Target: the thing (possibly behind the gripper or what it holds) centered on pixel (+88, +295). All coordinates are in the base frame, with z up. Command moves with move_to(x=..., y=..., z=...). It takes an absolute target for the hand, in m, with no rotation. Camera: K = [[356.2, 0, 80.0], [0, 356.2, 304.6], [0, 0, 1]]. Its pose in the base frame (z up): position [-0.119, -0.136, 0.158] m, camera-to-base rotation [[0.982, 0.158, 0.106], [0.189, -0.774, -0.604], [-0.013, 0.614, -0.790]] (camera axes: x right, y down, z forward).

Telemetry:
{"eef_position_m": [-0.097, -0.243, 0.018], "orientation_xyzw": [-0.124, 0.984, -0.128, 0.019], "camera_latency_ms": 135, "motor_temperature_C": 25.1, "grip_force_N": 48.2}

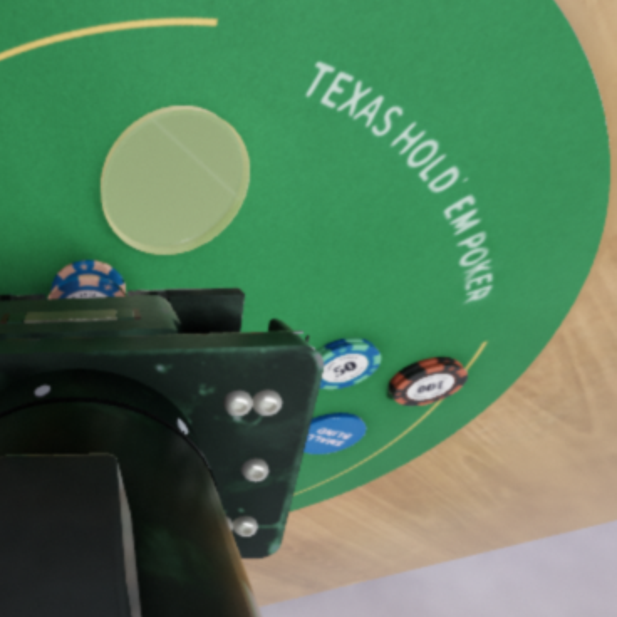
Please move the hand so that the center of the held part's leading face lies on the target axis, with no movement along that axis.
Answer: move_to(x=-0.096, y=-0.246, z=0.018)

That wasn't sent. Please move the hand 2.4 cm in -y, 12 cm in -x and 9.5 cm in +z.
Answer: move_to(x=-0.217, y=-0.267, z=0.113)
